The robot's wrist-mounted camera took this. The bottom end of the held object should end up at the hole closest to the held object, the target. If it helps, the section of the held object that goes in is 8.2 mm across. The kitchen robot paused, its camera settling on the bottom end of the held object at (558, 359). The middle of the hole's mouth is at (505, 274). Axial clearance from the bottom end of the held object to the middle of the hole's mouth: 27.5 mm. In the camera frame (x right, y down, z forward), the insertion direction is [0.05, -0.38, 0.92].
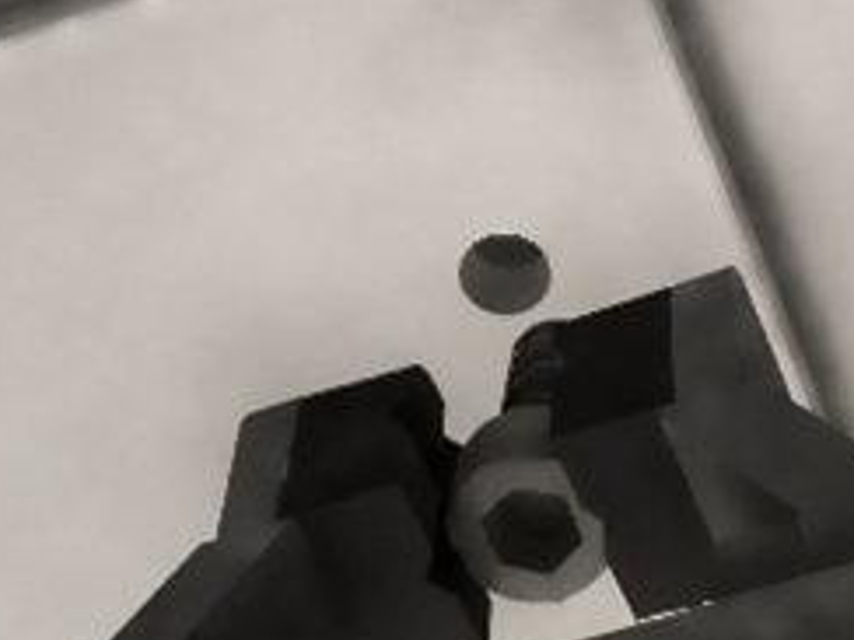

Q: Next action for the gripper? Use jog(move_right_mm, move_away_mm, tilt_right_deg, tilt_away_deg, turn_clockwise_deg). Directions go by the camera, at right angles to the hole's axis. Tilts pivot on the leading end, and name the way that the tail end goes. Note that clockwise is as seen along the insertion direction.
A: jog(-5.5, 8.3, 3, 5, 0)
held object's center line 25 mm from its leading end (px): (535, 508)
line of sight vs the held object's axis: 26.8°
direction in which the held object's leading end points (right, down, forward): [0.09, -0.29, 0.95]
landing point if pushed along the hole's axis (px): (567, 205)
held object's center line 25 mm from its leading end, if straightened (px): (548, 537)
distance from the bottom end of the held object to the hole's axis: 10 mm
